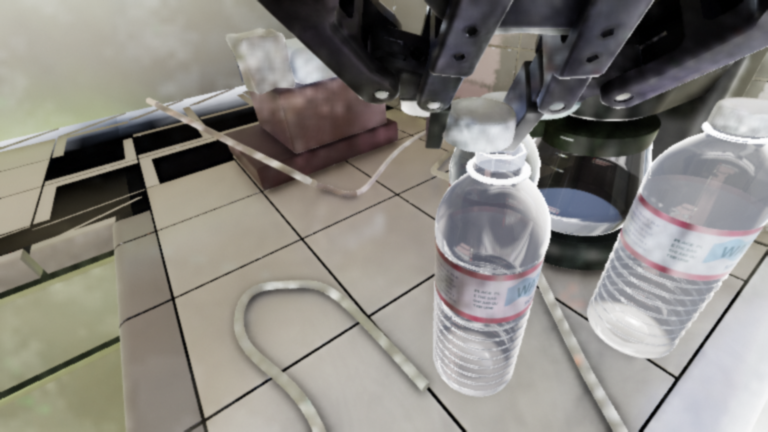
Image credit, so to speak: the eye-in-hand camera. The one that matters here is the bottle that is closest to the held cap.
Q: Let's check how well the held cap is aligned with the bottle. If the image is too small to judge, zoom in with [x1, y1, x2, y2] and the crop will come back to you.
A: [350, 80, 560, 290]
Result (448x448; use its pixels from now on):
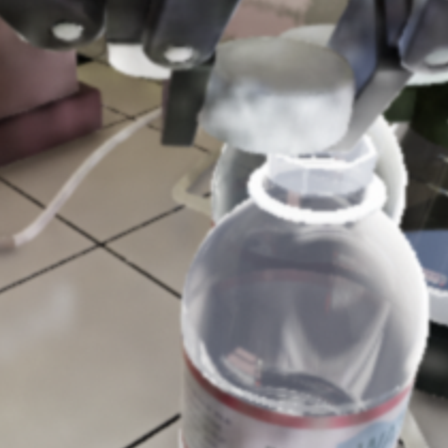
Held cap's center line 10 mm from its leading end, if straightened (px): (273, 69)
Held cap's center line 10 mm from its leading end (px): (278, 70)
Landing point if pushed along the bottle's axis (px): (263, 184)
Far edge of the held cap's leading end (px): (275, 85)
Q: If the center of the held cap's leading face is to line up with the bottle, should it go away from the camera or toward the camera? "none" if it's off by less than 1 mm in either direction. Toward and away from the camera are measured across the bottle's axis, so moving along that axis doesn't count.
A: Away
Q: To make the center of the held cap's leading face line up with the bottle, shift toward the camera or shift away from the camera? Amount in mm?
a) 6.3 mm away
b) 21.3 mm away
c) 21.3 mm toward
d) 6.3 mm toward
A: b
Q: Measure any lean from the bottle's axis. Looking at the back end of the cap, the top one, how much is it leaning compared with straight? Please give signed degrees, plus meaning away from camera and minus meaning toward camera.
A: -4°
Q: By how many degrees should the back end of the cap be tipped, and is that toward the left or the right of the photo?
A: 5°, toward the left.
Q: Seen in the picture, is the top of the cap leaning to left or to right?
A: right
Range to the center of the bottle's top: 18.0 cm
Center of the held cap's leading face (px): (269, 117)
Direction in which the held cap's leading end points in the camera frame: [0.01, 0.75, 0.67]
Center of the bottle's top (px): (321, 144)
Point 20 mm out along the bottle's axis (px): (333, 59)
